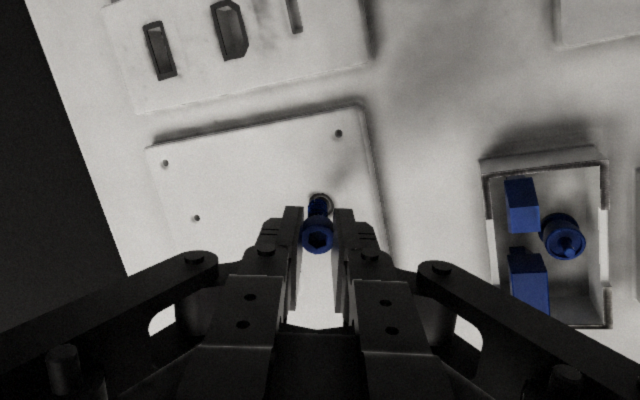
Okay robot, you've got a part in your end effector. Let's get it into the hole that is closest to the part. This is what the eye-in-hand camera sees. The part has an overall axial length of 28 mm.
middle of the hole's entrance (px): (321, 205)
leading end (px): (317, 206)
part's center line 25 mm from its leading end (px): (317, 235)
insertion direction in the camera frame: [0.30, -0.33, 0.90]
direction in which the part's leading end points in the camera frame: [-0.01, -0.41, 0.91]
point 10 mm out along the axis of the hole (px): (314, 213)
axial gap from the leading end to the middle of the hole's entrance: 10 mm
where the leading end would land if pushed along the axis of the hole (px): (324, 199)
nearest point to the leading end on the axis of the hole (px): (314, 212)

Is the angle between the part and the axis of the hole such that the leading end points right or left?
left

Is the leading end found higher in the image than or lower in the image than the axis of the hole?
higher

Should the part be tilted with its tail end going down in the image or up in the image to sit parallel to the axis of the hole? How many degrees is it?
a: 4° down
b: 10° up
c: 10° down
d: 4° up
d

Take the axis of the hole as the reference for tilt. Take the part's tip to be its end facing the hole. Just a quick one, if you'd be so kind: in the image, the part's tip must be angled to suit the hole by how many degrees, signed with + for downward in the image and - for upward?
+4°
